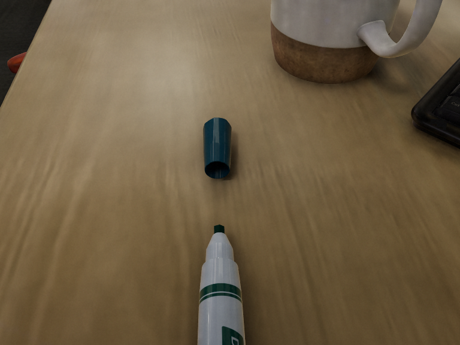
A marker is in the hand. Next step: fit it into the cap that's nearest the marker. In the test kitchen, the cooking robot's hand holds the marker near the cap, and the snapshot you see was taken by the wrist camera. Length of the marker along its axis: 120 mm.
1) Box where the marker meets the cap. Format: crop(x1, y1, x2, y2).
crop(140, 100, 320, 280)
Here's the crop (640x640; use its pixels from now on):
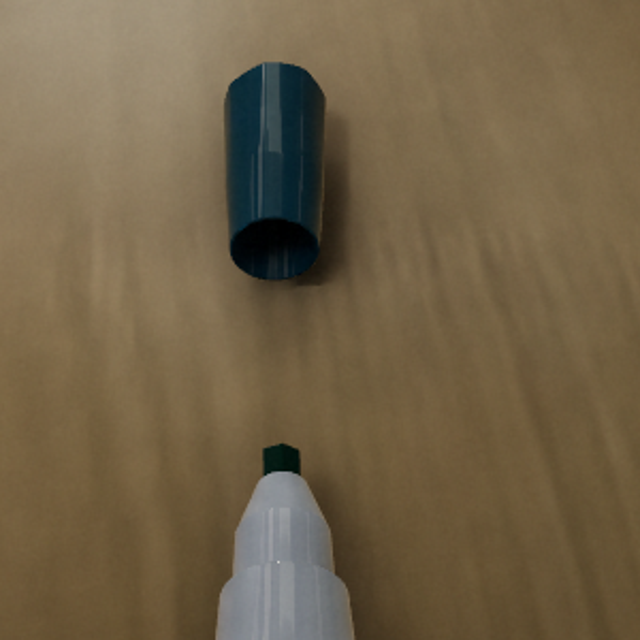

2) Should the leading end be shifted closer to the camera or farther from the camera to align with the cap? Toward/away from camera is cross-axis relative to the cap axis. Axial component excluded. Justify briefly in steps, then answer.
Leading end at (277, 445), cap at (274, 249)
Gap along the axis ≈ 39.8 mm
Pushed straight in, it lands at (277, 235)
Its miss has a component of 14.4 px closer to the camera
Scale that way ≈ 4.67 px/mm
Offset = 14.4 / 4.67 = 3.1 mm
=> farther

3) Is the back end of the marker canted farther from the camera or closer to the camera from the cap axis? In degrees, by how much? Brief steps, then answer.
If it were straight, the marker would be seen about 53° from end-on
It's seen about 50° from end-on
Its back end leans 53 - 50 = 3° closer to the camera, so its leading end points farther from the camera
=> closer, 3 degrees

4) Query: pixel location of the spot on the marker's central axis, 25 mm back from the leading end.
(280, 605)

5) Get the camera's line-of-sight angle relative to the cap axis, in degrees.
45 degrees
